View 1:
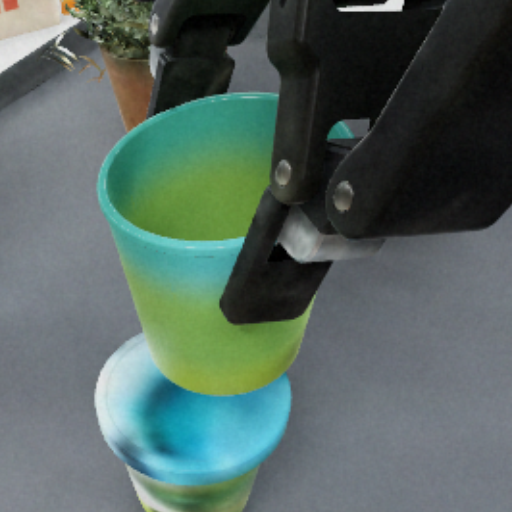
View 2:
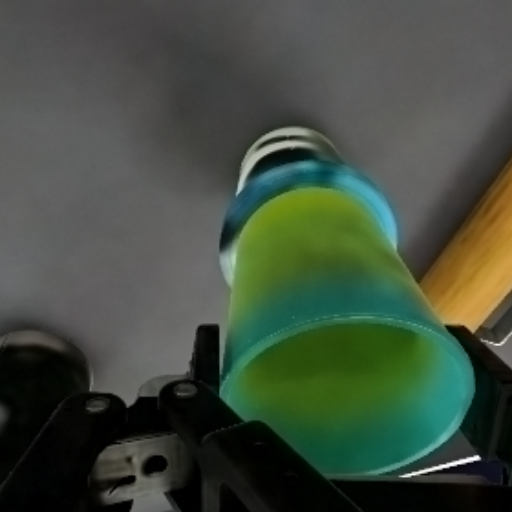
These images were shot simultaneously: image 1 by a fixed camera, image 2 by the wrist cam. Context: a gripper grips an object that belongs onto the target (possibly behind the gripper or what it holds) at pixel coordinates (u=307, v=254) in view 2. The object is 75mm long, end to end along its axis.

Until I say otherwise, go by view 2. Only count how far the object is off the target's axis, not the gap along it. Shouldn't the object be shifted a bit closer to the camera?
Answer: No
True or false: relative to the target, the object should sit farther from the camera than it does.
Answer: True
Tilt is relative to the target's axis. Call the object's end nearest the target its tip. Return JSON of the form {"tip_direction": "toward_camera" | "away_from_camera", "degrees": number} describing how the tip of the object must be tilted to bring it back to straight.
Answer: {"tip_direction": "away_from_camera", "degrees": 2}
